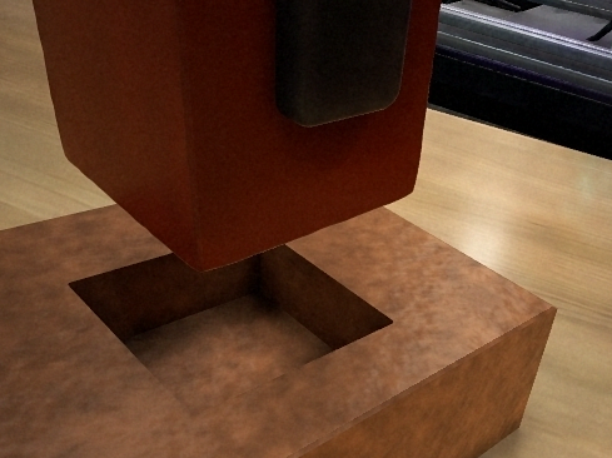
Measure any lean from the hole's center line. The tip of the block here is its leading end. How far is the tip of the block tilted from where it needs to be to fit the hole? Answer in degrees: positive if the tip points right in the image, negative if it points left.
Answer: +2°

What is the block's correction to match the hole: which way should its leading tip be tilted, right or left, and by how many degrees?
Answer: Left, 2 degrees

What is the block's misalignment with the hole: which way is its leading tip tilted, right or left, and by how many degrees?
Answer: Right, 2 degrees

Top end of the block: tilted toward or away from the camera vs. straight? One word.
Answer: toward

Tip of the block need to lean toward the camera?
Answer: Yes

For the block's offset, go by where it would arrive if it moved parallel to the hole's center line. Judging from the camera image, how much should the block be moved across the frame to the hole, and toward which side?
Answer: 2 mm toward the left

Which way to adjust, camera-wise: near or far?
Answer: Near.

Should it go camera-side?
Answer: Yes.
